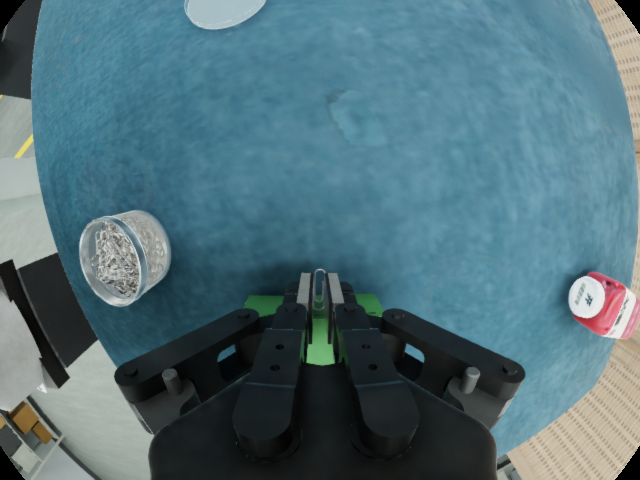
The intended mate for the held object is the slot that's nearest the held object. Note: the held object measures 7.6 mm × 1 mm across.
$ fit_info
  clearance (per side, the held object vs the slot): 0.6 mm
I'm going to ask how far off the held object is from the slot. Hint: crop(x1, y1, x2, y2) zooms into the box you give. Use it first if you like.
crop(280, 230, 380, 330)
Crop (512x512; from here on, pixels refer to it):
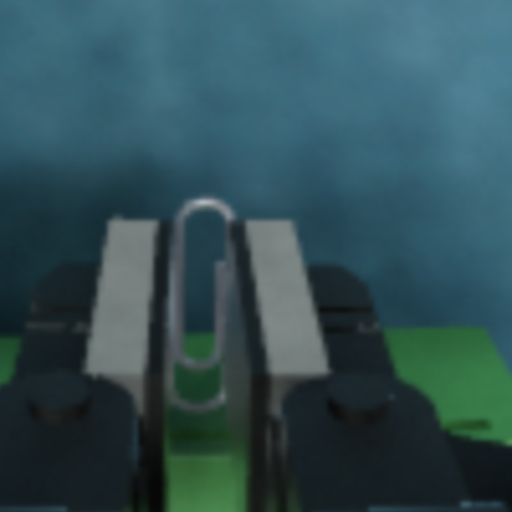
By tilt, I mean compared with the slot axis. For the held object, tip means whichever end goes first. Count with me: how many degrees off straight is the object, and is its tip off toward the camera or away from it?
11 degrees, away from the camera.
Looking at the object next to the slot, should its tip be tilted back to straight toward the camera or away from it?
Its tip should be tilted back toward the camera.
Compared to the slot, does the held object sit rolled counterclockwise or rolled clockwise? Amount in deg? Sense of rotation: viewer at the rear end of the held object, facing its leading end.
Hard to tell from this view: somewhere between 13° clockwise and 24° counterclockwise. A closer look or another angle would help.
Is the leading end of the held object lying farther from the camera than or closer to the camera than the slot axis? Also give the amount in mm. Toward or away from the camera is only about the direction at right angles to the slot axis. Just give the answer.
5 mm farther
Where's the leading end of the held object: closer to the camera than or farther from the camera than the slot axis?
farther
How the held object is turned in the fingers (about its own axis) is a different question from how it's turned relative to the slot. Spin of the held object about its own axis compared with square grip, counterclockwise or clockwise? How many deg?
Unclear from this view: probably between 25° clockwise and 12° counterclockwise. A closer look or another angle would help.
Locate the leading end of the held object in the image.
[197, 410]
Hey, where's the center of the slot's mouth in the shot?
[205, 436]
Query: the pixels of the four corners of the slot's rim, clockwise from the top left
[167, 432], [243, 430], [244, 439], [167, 441]
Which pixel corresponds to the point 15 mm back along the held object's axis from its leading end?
[199, 306]
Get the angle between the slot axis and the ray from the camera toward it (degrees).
60
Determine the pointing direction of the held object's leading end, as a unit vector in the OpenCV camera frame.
[-0.02, 0.91, 0.41]
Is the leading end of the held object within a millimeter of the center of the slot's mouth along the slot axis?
yes
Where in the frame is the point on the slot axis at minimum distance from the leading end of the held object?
[205, 431]
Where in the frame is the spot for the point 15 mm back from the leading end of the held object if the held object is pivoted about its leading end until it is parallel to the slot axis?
[197, 294]
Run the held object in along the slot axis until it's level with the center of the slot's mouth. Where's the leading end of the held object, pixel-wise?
[197, 415]
